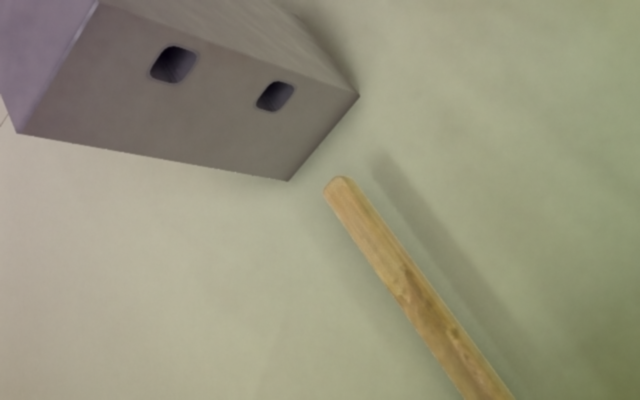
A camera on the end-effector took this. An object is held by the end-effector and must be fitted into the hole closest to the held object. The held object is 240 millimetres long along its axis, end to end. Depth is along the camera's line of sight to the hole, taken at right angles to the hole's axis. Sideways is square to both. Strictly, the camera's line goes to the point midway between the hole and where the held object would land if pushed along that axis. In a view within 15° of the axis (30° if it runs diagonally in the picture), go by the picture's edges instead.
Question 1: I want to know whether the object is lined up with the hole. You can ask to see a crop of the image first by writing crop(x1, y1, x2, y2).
crop(180, 0, 470, 290)
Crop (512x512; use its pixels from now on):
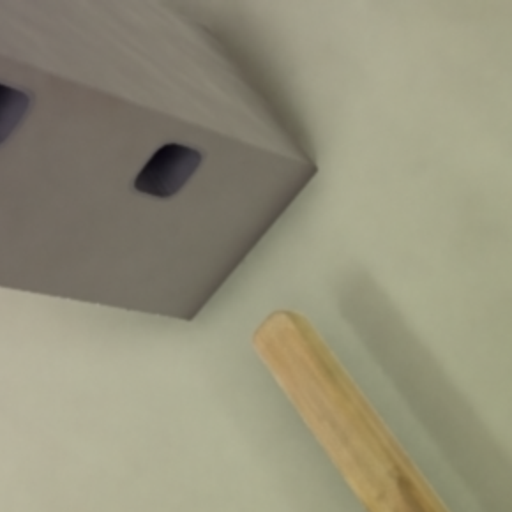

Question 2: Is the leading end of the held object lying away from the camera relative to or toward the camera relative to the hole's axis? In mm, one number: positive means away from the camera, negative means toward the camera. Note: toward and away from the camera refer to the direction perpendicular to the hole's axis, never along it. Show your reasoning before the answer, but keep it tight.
Leading end at (273, 323), hole at (168, 170)
Gap along the axis ≈ 26.3 mm
Pushed straight in, it lands at (186, 198)
Its miss has a component of 33.3 px away from the camera
Scale that way ≈ 4.18 px/mm
Offset = 33.3 / 4.18 = 8.0 mm
So: 8.0

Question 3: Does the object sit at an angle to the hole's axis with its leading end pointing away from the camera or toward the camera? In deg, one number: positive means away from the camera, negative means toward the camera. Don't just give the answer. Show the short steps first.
Leading end at (273, 323)
20 mm back along its center line: (351, 432)
If it were straight, that would be at (349, 431)
The difference has a component of 2.6 px away from the camera
At about 3.06 px/mm, that's 2.6 / 3.06 = 0.8 mm
Its back end leans asin(0.8 / 20) = 2° that way, so its leading end points toward the camera
So: -2

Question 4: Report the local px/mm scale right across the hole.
6.9

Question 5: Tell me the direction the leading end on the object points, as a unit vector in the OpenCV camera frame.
[-0.51, -0.73, 0.45]

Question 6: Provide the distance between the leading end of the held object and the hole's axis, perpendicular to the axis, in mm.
8.0 mm
